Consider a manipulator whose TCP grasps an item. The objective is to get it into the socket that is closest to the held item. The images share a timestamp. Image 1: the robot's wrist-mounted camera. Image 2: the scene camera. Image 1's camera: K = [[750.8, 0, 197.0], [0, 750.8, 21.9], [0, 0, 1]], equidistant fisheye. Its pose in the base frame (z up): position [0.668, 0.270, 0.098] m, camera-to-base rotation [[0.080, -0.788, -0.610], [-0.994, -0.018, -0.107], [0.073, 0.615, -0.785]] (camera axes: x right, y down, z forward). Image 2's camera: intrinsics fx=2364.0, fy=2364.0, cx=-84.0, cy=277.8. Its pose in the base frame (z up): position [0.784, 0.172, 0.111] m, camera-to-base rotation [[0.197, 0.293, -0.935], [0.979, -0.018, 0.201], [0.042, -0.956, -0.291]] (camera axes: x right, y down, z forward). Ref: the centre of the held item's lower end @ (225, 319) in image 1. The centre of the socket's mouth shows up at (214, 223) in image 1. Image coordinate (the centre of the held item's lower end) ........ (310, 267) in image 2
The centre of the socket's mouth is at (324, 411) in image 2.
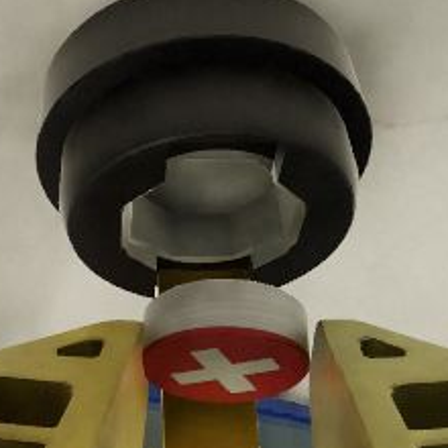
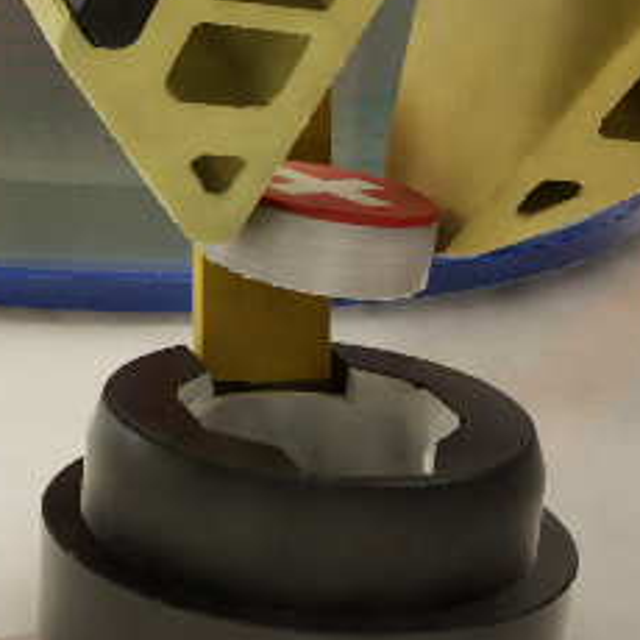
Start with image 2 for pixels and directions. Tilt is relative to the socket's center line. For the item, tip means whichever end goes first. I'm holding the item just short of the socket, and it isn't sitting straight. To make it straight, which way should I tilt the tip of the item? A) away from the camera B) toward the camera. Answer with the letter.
A
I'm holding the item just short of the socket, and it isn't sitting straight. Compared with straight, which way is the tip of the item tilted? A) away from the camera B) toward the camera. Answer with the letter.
B
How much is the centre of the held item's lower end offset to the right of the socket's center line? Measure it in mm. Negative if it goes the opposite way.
-2.6
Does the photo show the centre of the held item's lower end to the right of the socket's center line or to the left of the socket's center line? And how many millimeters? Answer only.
2.6 mm left
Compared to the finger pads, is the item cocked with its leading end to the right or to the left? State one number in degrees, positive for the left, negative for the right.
0
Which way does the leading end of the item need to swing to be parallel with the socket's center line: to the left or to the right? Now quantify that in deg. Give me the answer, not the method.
5 deg right
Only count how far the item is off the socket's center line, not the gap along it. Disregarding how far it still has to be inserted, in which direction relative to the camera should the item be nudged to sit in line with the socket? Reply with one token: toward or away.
toward
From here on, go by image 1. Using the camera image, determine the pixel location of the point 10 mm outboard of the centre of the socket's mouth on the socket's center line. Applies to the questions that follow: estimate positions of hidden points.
(220, 282)
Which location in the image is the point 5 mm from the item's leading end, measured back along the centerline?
(224, 351)
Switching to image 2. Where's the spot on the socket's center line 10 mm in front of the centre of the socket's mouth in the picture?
(334, 311)
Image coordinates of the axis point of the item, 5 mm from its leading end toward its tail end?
(319, 216)
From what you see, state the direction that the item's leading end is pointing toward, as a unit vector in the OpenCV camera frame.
[-0.14, 0.96, 0.25]
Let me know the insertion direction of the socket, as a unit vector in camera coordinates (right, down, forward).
[-0.04, 0.96, 0.29]
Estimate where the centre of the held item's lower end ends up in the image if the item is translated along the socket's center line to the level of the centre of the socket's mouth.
(298, 394)
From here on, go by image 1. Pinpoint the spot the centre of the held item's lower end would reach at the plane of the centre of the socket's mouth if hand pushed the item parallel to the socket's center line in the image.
(216, 242)
